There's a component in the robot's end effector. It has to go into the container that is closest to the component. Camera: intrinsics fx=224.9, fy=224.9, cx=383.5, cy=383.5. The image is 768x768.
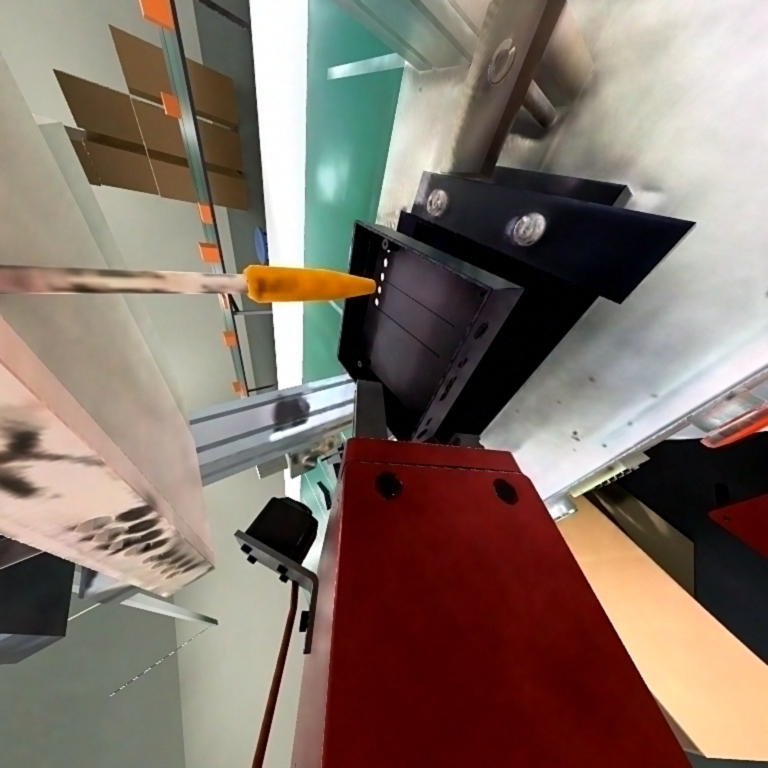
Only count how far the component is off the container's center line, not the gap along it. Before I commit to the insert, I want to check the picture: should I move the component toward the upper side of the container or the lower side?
Move it toward the upper side in the picture.

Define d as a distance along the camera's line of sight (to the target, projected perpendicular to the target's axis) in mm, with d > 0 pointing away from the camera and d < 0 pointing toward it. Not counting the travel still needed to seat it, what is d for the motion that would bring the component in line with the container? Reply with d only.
-6.6
